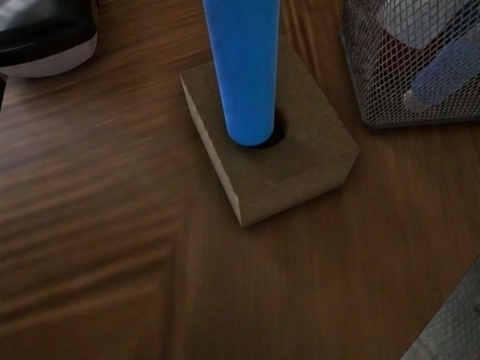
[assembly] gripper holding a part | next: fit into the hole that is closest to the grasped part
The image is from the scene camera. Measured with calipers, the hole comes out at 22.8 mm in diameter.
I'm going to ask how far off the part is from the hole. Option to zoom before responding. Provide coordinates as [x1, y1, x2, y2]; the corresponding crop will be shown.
[110, 0, 380, 270]
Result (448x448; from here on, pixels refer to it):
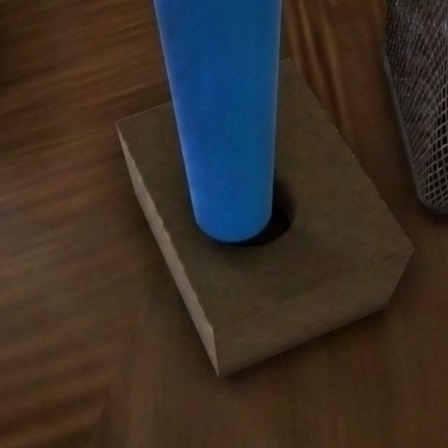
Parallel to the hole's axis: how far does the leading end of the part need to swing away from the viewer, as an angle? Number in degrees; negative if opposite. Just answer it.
0
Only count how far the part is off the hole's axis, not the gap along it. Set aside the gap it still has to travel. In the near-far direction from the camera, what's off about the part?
It's too near the camera.
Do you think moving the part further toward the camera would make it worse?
Yes
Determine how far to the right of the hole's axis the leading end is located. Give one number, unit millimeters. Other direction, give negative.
-3
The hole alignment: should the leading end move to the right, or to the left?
Right
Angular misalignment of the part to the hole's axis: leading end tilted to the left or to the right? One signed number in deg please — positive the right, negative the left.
1
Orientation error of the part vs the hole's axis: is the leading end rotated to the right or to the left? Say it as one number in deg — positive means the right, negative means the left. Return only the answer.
1
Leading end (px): [232, 209]
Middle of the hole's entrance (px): [247, 203]
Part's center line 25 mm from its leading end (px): [227, 135]
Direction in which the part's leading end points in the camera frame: [0.06, 0.41, 0.91]
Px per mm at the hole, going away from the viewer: 3.7
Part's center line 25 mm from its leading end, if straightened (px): [229, 135]
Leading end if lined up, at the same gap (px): [247, 193]
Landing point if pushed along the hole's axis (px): [233, 218]
